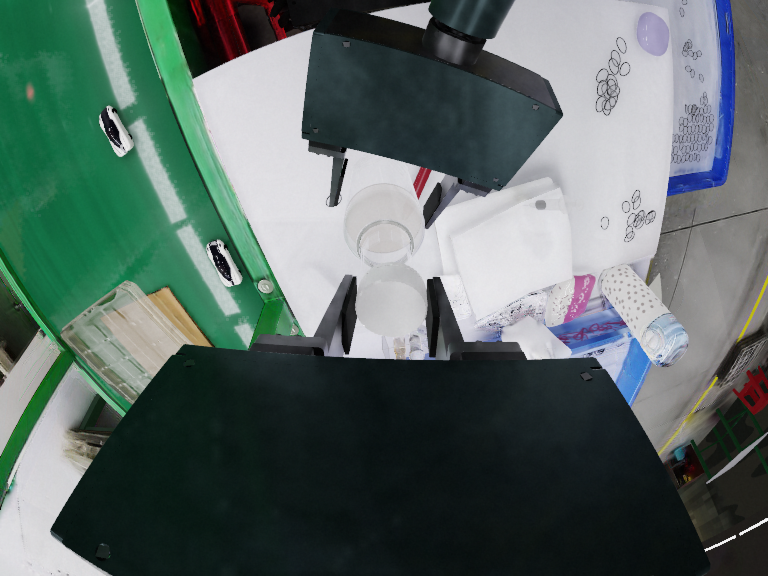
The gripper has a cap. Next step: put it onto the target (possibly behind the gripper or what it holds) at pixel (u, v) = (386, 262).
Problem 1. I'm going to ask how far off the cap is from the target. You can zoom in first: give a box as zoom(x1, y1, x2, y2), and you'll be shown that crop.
zoom(310, 200, 450, 340)
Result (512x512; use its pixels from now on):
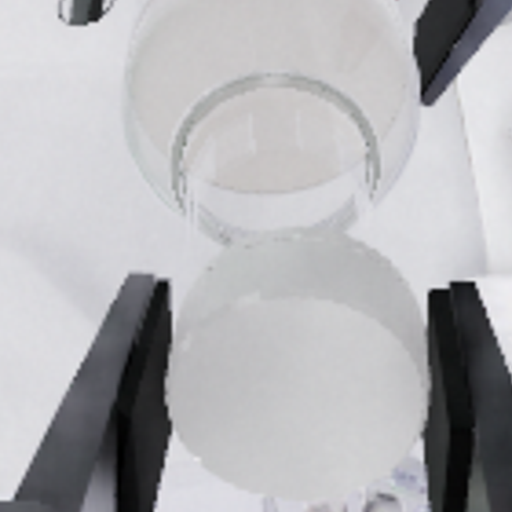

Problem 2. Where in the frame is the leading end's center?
[300, 334]

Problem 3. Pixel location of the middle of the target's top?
[279, 229]

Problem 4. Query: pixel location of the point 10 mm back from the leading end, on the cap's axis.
[298, 371]

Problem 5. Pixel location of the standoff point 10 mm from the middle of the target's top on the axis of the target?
[281, 260]

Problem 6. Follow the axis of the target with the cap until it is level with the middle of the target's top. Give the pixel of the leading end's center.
[291, 228]

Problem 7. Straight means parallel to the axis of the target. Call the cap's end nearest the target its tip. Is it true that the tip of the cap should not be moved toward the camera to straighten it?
No

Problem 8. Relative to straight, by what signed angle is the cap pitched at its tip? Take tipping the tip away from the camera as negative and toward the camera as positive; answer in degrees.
-4°

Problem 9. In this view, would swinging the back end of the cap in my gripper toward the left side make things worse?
Yes

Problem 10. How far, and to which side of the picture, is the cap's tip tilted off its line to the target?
4° to the right
